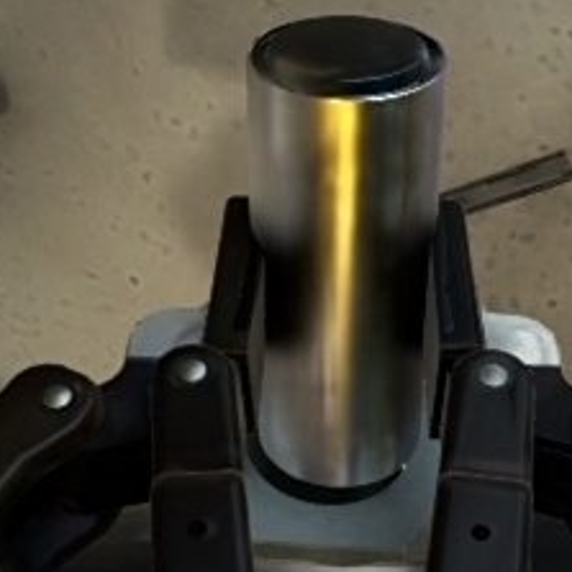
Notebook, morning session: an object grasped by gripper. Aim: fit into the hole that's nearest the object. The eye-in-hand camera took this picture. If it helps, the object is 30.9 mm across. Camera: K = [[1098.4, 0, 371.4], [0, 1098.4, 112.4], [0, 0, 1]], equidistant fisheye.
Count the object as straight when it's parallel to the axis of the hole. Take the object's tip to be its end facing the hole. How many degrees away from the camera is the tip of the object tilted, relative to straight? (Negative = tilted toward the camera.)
-5°
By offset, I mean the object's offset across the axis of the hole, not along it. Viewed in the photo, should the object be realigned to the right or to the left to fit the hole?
Left
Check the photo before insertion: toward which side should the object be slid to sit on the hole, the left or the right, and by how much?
The left, 2.1 mm
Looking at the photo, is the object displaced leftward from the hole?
No
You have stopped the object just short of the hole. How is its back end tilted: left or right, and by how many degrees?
Left, 4°
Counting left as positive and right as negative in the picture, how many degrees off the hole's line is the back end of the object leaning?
4°
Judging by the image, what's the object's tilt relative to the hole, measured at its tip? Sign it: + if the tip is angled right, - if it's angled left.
4°
